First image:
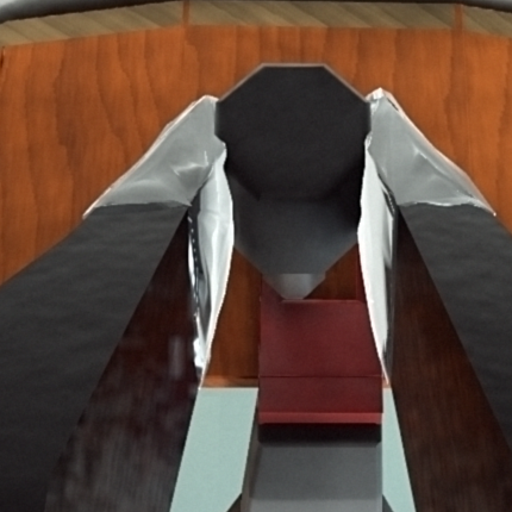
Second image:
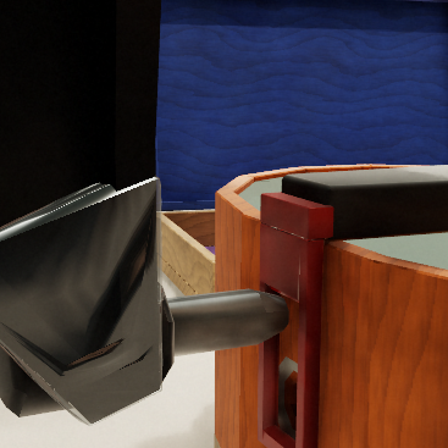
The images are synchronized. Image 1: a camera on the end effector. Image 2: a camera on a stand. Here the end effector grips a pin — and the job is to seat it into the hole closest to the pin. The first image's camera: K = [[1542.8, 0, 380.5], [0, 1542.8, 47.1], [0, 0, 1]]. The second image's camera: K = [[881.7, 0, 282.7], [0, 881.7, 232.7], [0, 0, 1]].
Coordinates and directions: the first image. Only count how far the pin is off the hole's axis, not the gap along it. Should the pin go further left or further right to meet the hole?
right
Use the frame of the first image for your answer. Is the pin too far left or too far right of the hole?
left
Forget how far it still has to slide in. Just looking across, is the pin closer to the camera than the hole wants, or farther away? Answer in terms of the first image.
closer
